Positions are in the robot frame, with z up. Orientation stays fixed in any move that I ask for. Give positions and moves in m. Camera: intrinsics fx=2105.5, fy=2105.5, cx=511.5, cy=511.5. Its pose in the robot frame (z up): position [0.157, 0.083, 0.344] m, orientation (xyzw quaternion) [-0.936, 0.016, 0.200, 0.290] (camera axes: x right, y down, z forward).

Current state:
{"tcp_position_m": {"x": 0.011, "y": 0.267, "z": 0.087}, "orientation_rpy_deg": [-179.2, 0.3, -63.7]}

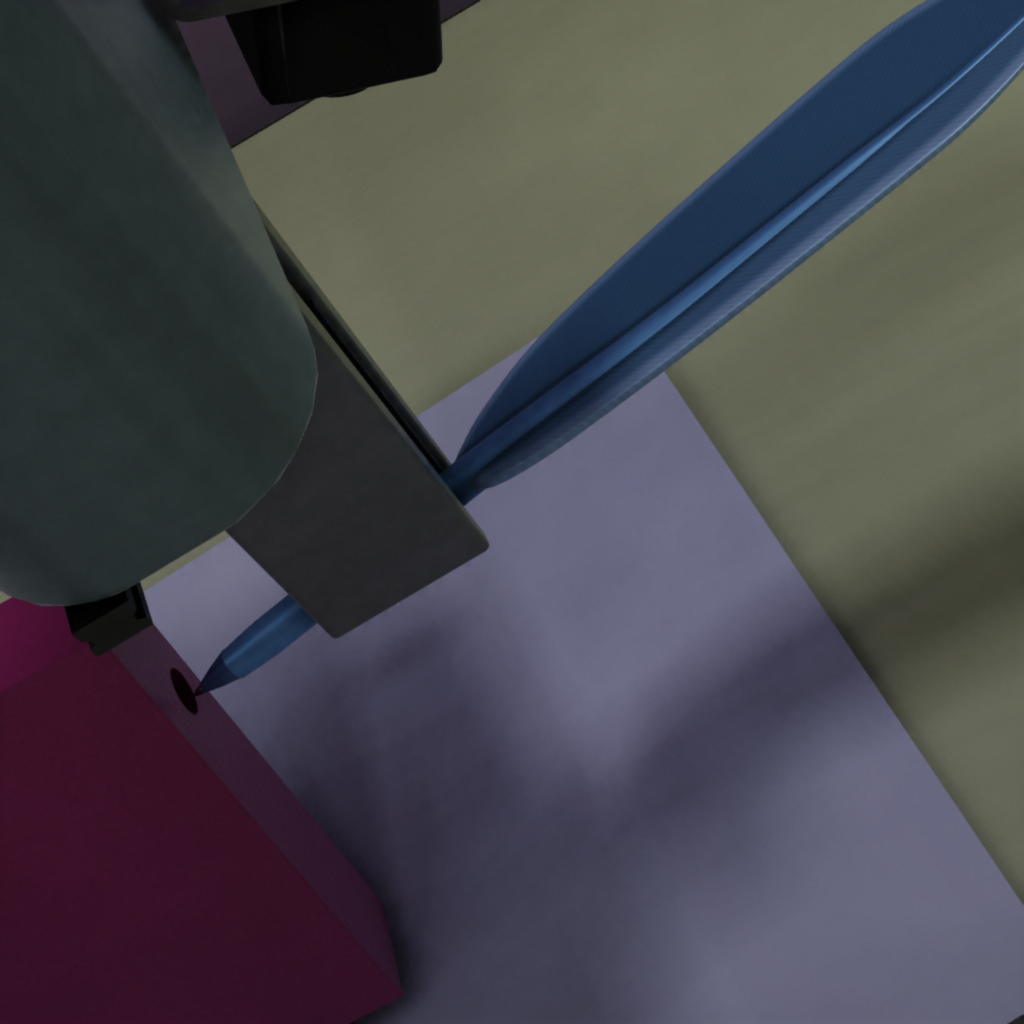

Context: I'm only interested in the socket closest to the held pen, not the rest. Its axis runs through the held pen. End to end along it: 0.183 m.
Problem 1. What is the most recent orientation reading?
[-179.2, 0.3, -63.7]
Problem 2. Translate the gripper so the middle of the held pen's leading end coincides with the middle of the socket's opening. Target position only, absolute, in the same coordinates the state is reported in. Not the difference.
{"x": 0.007, "y": 0.270, "z": 0.084}
